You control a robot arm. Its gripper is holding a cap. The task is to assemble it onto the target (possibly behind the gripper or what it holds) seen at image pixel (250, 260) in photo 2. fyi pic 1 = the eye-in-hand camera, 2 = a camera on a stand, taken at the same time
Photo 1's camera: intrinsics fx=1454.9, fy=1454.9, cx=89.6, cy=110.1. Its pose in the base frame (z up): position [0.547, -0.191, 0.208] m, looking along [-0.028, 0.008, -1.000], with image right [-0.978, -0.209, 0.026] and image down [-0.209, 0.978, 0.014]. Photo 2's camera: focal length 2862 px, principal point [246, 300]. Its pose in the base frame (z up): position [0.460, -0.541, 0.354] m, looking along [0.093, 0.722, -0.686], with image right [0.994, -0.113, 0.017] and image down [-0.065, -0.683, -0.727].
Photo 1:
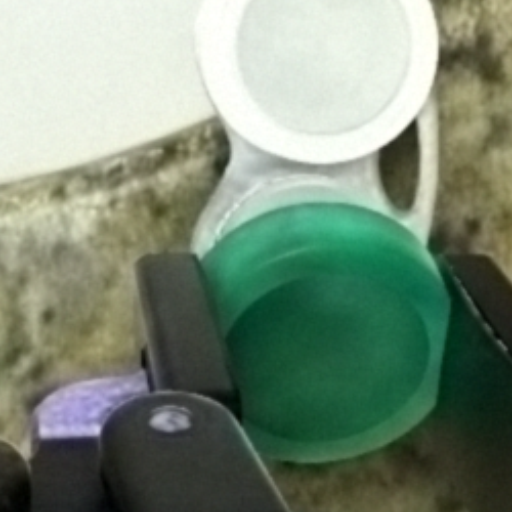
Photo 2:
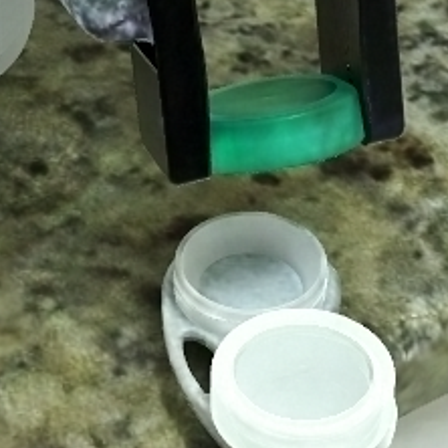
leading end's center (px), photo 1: [310, 311]
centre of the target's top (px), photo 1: [311, 276]
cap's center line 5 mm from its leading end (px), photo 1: [317, 338]
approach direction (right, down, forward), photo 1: [-0.03, -0.01, 1.00]
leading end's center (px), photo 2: [275, 147]
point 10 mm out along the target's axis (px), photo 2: [251, 218]
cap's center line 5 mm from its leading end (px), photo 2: [271, 119]
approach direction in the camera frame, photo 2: [-0.02, 0.73, 0.69]
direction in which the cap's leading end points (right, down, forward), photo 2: [0.15, 0.94, 0.30]
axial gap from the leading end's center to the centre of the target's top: 24.0 mm
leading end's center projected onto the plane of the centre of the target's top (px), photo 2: [272, 251]
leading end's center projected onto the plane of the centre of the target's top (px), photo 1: [278, 284]

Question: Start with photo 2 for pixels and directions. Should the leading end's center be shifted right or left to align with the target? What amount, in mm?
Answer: 3.8 mm left

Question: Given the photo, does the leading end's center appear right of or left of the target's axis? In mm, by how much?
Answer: 3.8 mm right

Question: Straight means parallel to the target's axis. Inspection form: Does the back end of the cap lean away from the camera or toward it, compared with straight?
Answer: The back end leans 26° away from the camera.

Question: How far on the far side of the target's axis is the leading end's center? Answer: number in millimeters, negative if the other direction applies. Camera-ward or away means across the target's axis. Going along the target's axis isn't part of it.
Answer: 2.5

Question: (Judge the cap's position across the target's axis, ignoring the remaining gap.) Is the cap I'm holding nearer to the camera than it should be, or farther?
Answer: It's farther than it should be.

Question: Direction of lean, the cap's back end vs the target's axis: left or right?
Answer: left

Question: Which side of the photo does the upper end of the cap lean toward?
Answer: The left.

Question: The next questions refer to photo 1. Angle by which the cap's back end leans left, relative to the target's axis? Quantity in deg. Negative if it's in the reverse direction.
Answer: -1
